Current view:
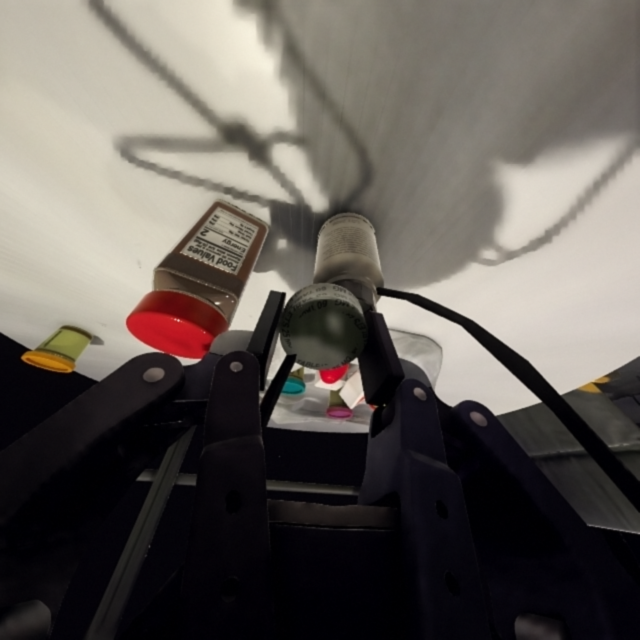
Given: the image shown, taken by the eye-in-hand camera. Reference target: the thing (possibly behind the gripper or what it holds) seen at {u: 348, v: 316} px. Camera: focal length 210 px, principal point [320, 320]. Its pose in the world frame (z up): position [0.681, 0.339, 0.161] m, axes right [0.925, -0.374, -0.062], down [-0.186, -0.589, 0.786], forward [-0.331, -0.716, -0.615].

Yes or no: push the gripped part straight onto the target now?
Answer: No. Tilt the gripped part's back end 6° left and 21° away from the camera, pivoting on its leading end. Shift the gripped part 13.5 mm right and 15.3 mm away from the camera. Then slide it straight on.
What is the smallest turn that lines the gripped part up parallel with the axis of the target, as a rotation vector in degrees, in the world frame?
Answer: [17, -12, 0]
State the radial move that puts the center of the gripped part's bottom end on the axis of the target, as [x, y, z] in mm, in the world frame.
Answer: [7.8, -18.9, 0.0]
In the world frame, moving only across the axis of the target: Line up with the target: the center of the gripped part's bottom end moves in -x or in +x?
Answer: +x
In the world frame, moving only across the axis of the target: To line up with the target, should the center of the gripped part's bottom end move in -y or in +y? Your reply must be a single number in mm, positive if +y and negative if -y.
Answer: -18.9
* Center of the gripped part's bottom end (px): [322, 320]
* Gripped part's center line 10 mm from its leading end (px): [323, 332]
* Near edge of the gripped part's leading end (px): [320, 283]
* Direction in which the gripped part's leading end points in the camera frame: [-0.03, -0.52, 0.85]
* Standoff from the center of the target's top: 15.6 mm
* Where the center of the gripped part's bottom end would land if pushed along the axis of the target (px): [324, 298]
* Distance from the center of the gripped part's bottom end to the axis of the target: 20.4 mm
